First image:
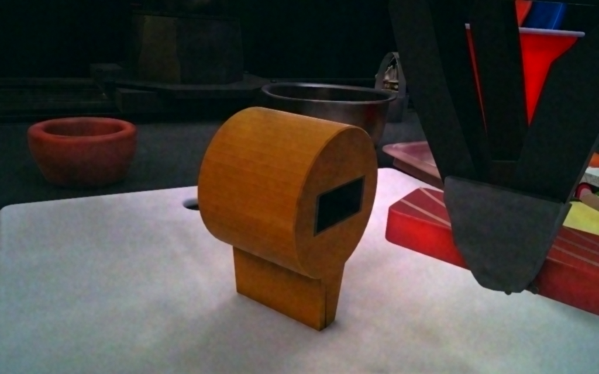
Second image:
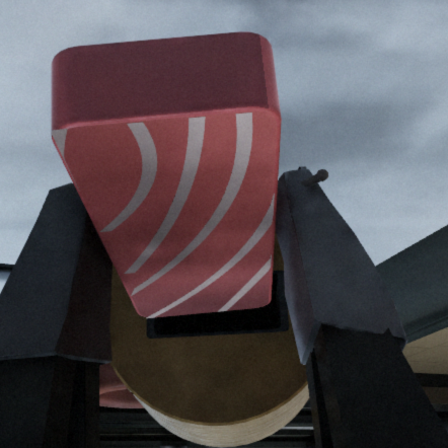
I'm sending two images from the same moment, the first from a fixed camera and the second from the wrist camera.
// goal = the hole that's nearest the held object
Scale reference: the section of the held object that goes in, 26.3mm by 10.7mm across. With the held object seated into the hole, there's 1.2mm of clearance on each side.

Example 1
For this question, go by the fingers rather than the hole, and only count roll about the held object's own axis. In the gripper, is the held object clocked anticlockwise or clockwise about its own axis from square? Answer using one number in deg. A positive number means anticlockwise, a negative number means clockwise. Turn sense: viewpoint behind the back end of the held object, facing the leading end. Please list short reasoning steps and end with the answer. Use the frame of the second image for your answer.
Across its leading end, its midline runs from [142, 294] to [264, 283]
Square in the fingers, that would run from [142, 292] to [264, 285]
So it's rolled about 2° anticlockwise
=> 2
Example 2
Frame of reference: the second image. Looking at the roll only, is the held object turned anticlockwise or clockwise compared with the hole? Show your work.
Across its leading end, its midline runs from [142, 294] to [264, 283]
Matched to the hole, that would run from [142, 291] to [264, 285]
So it's rolled about 3° anticlockwise
=> anticlockwise
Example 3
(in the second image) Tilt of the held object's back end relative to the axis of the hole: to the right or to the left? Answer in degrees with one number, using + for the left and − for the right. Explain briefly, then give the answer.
Leading end at [203, 288]
50 mm back along its center line: [181, 176]
If it were straight, that would be at [180, 182]
The difference has a component of 1.9 px to the right
At about 7.06 px/mm, that's 1.9 / 7.06 = 0.3 mm
Its back end leans asin(0.3 / 50) = 0° that way
=> 0
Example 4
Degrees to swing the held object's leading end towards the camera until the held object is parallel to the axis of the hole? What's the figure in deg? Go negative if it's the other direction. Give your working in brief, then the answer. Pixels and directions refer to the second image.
If it were straight, the held object would be seen about 18° from end-on
It's seen about 19° from end-on
Its back end leans 19 - 18 = 1° further from the camera, so its leading end points nearer to the camera
=> -1
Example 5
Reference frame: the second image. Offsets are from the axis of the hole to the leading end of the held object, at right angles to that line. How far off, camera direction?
2.8 mm too close to the camera.
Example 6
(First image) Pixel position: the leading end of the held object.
[401, 211]
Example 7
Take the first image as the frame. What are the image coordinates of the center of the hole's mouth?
[340, 204]
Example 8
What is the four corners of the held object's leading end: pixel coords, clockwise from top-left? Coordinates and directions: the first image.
[385, 207], [419, 185], [414, 214], [381, 238]
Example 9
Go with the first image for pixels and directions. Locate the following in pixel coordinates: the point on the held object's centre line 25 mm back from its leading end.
[477, 234]
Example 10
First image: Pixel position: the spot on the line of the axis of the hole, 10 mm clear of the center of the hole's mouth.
[366, 211]
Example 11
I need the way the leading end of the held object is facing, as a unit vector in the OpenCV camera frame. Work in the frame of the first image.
[-0.81, -0.26, 0.53]
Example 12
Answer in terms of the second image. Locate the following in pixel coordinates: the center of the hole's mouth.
[216, 303]
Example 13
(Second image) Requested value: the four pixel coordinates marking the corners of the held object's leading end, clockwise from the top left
[141, 269], [261, 258], [267, 308], [143, 319]
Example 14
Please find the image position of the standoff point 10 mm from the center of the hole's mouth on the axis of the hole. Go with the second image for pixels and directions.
[214, 290]
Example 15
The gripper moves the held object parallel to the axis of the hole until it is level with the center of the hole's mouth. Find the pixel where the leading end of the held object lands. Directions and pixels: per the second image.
[209, 317]
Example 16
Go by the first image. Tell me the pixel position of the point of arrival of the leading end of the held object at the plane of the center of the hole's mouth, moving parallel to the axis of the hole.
[344, 194]
